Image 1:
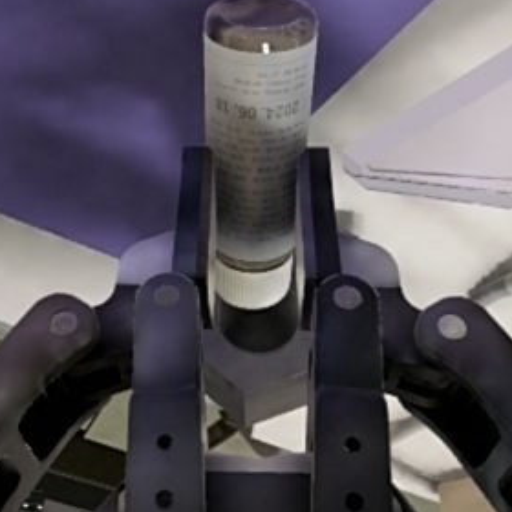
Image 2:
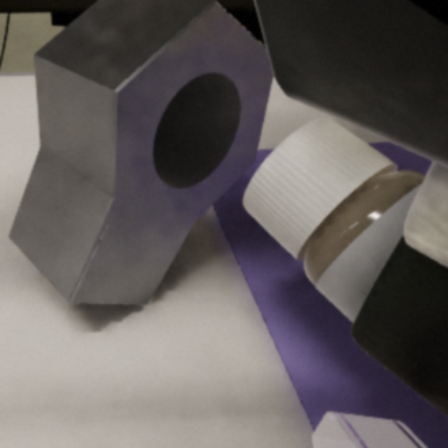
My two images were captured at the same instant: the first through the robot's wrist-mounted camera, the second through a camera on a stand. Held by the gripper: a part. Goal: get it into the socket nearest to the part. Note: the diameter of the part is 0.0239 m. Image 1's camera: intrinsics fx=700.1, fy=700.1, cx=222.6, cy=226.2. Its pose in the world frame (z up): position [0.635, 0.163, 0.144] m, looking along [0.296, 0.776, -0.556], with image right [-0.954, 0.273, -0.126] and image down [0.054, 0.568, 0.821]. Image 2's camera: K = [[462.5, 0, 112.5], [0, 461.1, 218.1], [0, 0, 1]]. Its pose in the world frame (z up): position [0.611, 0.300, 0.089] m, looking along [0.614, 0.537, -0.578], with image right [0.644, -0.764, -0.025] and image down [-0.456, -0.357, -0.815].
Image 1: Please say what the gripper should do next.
Swing the part's tail end 2° left and 16° to the near side, pivoting on its leading end. Move the part 2 mm right. Then push it straight in.
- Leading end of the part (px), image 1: (251, 282)
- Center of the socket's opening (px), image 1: (258, 314)
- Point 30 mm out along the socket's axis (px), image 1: (258, 262)
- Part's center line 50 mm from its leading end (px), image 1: (257, 126)
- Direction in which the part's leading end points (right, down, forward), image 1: [0.00, 0.78, 0.63]
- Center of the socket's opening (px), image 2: (199, 133)
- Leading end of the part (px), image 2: (285, 165)
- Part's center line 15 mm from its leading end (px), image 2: (353, 221)
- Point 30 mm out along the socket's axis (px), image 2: (330, 194)
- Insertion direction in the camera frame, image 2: [-0.59, -0.45, 0.67]
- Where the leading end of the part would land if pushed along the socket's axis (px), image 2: (205, 129)
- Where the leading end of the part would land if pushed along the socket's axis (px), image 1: (251, 315)
